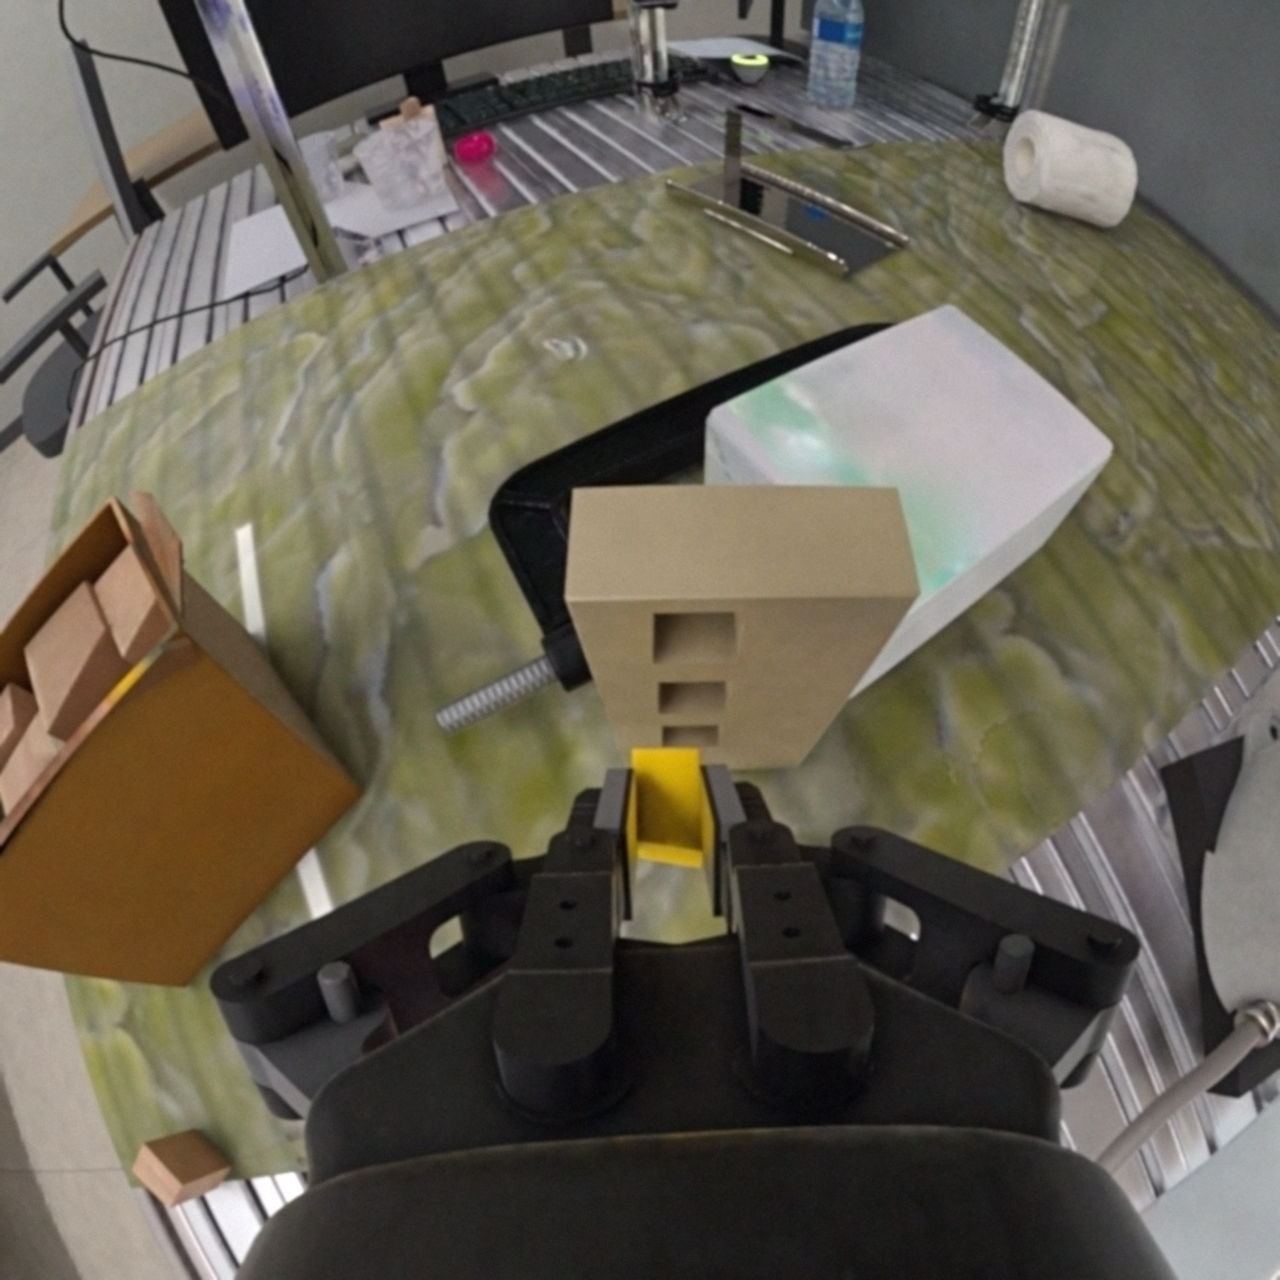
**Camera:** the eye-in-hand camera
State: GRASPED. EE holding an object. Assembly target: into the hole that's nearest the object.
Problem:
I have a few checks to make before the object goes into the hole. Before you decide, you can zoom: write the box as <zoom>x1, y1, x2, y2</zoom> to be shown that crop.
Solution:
<zoom>530, 560, 810, 840</zoom>
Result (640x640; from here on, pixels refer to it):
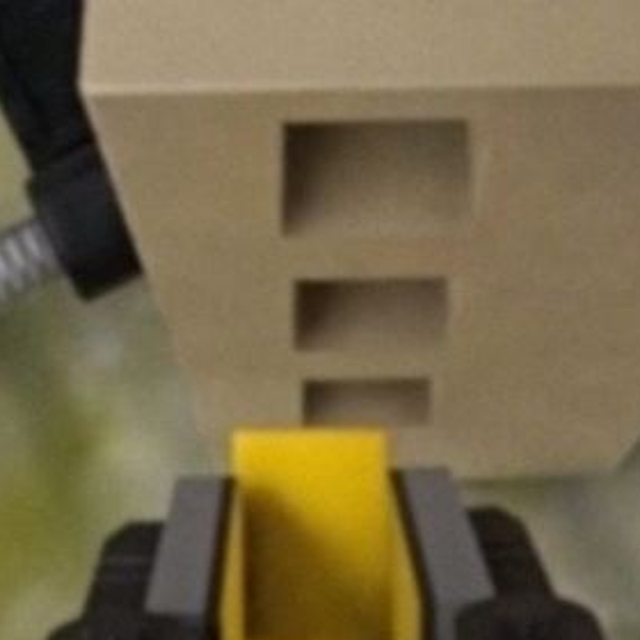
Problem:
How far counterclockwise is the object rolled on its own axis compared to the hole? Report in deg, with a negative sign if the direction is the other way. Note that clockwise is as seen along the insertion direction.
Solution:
0
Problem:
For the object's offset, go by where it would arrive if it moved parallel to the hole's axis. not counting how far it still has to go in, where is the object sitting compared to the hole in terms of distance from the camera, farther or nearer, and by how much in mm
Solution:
nearer, 6 mm
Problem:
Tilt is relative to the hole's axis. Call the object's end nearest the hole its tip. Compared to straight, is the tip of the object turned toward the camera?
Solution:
No
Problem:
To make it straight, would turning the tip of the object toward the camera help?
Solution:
Yes
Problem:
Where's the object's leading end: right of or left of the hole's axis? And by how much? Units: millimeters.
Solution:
8 mm left
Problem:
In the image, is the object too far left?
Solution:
Yes
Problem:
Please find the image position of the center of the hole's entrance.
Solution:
(373, 317)
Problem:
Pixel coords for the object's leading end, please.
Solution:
(312, 464)
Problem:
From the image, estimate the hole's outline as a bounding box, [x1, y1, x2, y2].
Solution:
[285, 276, 464, 352]
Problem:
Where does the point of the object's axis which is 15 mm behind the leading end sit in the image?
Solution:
(312, 587)
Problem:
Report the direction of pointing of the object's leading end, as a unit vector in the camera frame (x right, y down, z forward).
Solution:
[0.02, -0.87, 0.49]
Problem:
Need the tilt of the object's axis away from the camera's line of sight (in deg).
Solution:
71
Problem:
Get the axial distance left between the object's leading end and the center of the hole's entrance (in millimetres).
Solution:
20
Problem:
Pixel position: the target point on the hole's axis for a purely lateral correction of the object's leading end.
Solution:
(375, 474)
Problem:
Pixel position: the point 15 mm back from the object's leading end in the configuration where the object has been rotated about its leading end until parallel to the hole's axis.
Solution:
(312, 590)
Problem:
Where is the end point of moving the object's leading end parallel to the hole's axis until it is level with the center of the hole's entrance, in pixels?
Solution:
(311, 303)
